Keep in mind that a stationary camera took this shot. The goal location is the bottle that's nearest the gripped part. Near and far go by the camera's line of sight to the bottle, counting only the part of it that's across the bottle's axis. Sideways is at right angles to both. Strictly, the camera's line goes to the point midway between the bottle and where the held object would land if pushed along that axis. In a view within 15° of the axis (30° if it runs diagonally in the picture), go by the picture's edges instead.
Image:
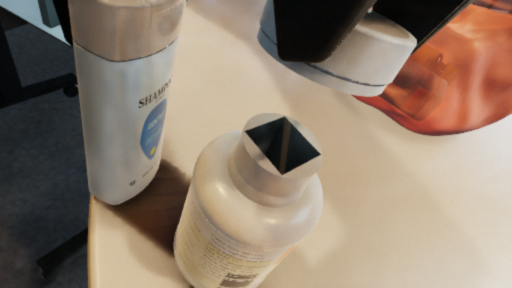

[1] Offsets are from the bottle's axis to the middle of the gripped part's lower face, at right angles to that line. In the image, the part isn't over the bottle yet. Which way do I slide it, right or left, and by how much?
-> Right, 2.8 mm
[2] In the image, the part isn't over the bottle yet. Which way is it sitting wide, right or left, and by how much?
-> Left, 2.8 mm
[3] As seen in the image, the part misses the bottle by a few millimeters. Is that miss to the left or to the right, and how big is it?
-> To the left, 2.8 mm
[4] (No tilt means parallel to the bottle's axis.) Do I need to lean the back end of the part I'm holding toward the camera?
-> Yes.
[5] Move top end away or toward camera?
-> toward
